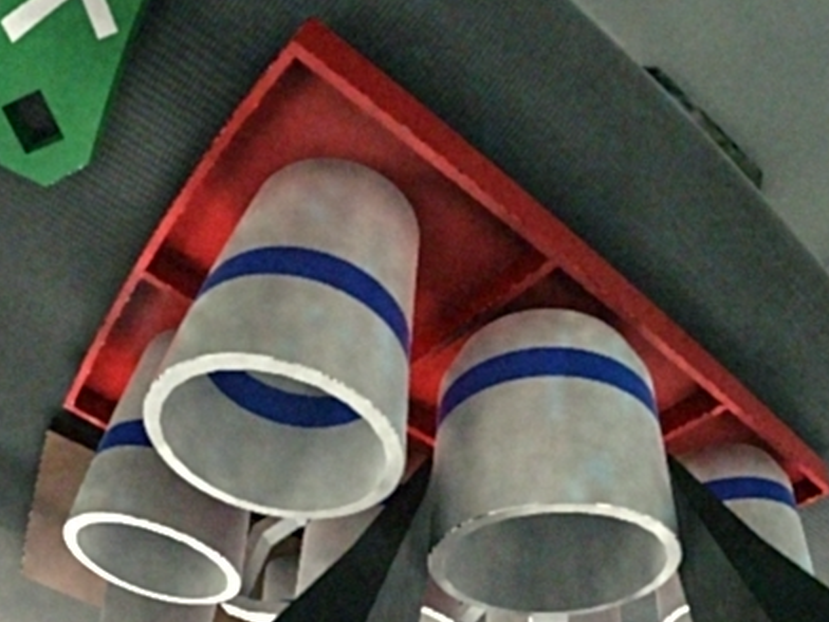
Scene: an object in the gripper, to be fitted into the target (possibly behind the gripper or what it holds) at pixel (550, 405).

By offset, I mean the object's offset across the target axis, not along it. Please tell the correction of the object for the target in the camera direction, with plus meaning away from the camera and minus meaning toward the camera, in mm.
+19.4 mm
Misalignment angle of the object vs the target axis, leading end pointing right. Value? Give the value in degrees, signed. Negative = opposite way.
0
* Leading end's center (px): x=544, y=374
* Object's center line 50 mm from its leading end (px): x=553, y=537
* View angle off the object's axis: 48 degrees
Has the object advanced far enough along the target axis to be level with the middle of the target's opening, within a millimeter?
No
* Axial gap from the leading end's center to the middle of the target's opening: 4.9 mm
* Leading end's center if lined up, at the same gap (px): x=550, y=418
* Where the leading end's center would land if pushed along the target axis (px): x=544, y=361
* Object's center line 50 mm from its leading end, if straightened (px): x=551, y=539
